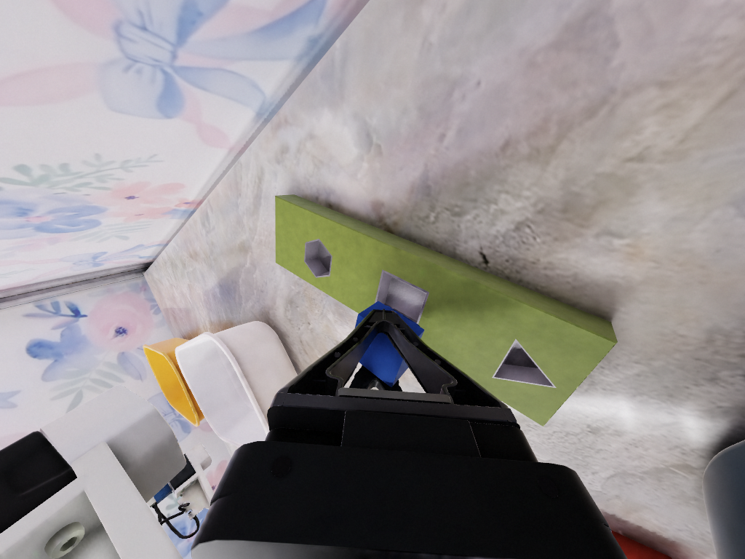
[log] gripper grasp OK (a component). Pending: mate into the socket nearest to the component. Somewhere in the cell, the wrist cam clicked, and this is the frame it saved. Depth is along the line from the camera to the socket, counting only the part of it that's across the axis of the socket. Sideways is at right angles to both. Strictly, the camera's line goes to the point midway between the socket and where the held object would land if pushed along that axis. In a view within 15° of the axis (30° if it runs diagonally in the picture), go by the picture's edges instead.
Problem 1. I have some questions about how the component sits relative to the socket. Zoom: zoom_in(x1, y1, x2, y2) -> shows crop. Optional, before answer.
zoom_in(340, 250, 490, 400)
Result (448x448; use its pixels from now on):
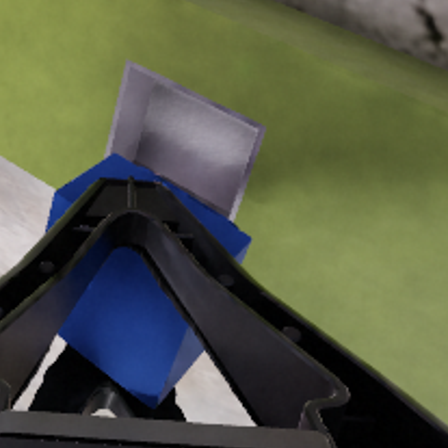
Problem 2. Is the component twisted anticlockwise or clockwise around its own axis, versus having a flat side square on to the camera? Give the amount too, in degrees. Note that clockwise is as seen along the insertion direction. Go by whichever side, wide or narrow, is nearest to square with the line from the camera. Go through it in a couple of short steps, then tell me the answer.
Across its leading end, its midline runs from [119, 208] to [226, 278]
Square to the camera, that would run from [128, 193] to [215, 292]
So it's rolled about 21° anticlockwise
Answer: 21° anticlockwise
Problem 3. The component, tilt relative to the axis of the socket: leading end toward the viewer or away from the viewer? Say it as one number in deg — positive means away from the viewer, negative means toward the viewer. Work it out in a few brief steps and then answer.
Leading end at [171, 242]
20 mm back along its center line: [116, 291]
If it were straight, that would be at [117, 291]
The difference has a component of 1.3 px away from the viewer
At about 3.61 px/mm, that's 1.3 / 3.61 = 0.4 mm
Its rear end leans asin(0.4 / 20) = 1° that way, so its leading end points toward the viewer
Answer: -1
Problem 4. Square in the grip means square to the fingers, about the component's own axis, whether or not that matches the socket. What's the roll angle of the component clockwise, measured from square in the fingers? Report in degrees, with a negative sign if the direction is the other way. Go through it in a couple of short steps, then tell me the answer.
Across its leading end, its midline runs from [119, 208] to [226, 278]
Square in the fingers, that would run from [118, 214] to [228, 271]
So it's rolled about 8° clockwise
Answer: 8
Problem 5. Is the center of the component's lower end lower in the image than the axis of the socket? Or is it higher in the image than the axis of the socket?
lower
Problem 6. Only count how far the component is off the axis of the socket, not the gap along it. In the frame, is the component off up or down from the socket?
down
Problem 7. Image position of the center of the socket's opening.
[174, 157]
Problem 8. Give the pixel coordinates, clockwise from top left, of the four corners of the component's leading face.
[134, 159], [247, 229], [207, 323], [106, 253]
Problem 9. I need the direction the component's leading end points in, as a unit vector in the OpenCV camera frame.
[0.59, -0.31, 0.75]
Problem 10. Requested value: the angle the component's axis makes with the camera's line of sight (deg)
44
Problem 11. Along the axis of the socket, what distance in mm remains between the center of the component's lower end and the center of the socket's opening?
17.9 mm
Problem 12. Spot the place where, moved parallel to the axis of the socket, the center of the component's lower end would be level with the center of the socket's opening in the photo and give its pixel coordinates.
[211, 205]
